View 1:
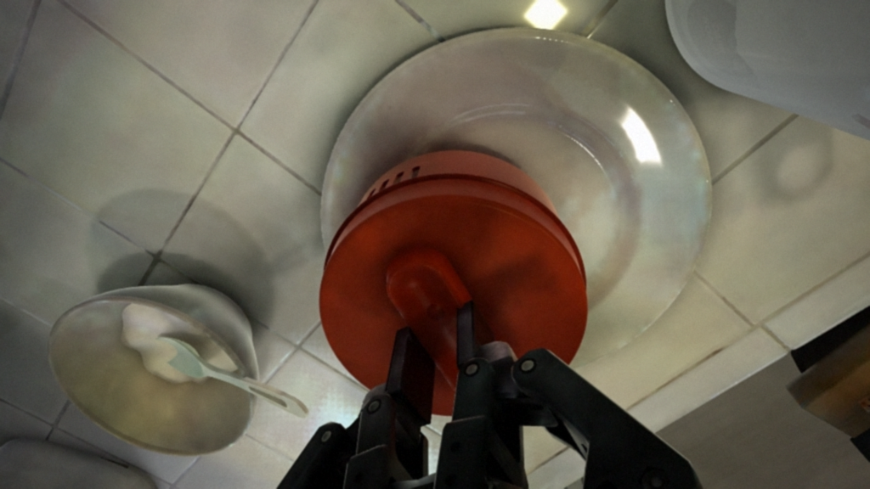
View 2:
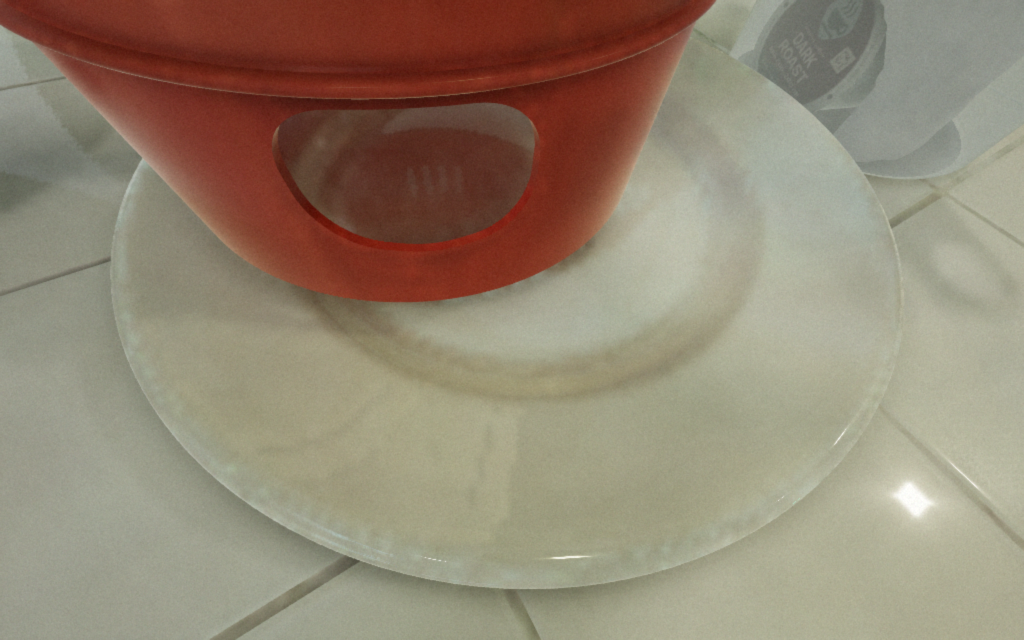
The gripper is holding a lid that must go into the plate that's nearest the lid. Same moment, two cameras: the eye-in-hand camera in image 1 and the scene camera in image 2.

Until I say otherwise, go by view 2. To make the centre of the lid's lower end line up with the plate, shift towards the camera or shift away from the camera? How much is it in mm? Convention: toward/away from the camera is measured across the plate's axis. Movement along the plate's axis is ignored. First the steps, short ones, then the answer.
View 2: leading end at (423, 125), plate at (524, 155)
View 1: leading end at (454, 255), plate at (506, 242)
Let g be the gap along the axis, d the offset away from view 2's camera, and s the offset to the right in view 2
s ≈ -28.8 mm
In view 2 it looks 4.8 mm out along the axis: 0.8 g + 0.59 d + 0.09 s = 4.8
In view 1 it looks 2.7 mm out along the axis: 0.46 g - 0.87 d - 0.17 s = 2.7
Solving: g = 5.3 mm, d = 5.3 mm
So: 5.3 mm towards
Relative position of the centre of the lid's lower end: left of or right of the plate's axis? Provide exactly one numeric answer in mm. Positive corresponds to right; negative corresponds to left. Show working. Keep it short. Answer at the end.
Leading end at (423, 125), plate at (524, 155)
Gap along the axis ≈ 5.3 mm
Pushed straight in, it lands at (426, 142)
Its miss has a component of 97.3 px left
Scale that way ≈ 3.38 px/mm
Offset = 97.3 / 3.38 = 28.8 mm
So: -28.8
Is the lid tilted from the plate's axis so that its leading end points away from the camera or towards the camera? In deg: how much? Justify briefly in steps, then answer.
If it were straight, the lid would be seen about 57° from end-on
It's seen about 57° from end-on
Its tail end leans 57 - 57 = 0°
So: 0 degrees
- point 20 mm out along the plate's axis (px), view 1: (509, 259)
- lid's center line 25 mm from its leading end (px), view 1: (453, 278)
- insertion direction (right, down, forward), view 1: [0.07, -0.46, 0.88]
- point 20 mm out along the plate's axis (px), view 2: (531, 85)
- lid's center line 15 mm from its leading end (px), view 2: (414, 68)
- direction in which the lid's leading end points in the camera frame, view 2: [-0.06, 0.49, 0.87]
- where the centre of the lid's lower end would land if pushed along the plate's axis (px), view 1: (455, 250)
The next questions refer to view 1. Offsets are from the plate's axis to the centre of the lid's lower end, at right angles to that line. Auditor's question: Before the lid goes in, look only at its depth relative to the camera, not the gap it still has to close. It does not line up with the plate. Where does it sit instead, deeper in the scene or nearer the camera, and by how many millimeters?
Deeper in the scene, 3.8 mm
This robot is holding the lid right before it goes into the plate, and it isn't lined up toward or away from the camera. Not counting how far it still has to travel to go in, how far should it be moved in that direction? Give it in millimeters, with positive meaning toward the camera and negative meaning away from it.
+3.8 mm
